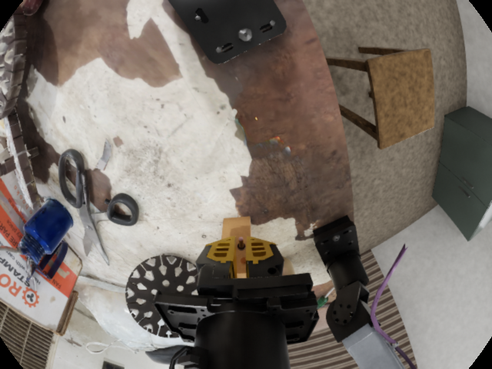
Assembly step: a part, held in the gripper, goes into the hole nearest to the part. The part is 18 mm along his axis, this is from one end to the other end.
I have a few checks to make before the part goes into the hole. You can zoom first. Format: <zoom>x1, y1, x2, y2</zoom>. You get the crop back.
<zoom>210, 190, 310, 290</zoom>
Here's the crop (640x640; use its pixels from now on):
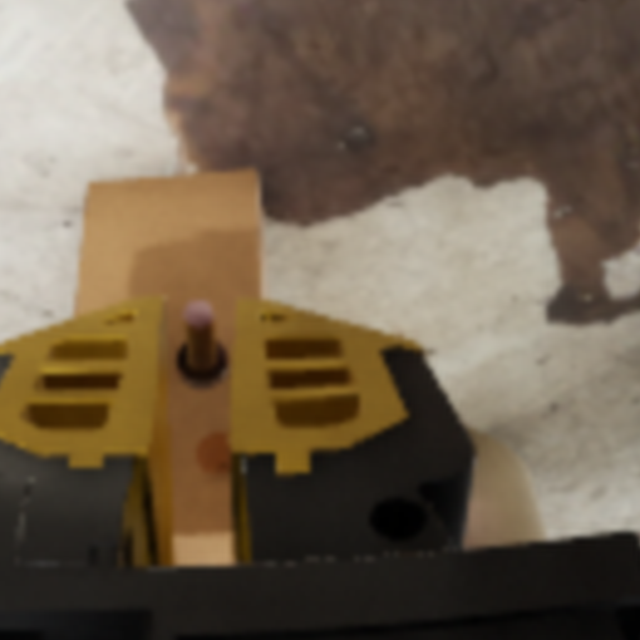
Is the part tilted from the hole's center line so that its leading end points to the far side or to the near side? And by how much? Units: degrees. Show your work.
Leading end at (202, 367)
10 mm back along its center line: (199, 339)
If it were straight, that would be at (195, 329)
The difference has a component of 9.3 px to the near side
At about 5.05 px/mm, that's 9.3 / 5.05 = 1.8 mm
Its back end leans asin(1.8 / 10) = 10° that way, so its leading end points to the far side
=> far side, 10°
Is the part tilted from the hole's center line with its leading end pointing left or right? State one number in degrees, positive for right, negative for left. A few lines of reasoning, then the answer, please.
Leading end at (202, 367)
10 mm back along its center line: (199, 339)
If it were straight, that would be at (195, 329)
The difference has a component of 2.7 px right
At about 6.49 px/mm, that's 2.7 / 6.49 = 0.4 mm
Its back end leans asin(0.4 / 10) = 2° that way, so its leading end points left
=> -2
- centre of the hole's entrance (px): (220, 452)
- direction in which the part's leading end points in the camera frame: [0.02, 0.69, 0.72]
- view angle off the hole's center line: 33°
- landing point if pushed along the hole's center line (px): (222, 464)
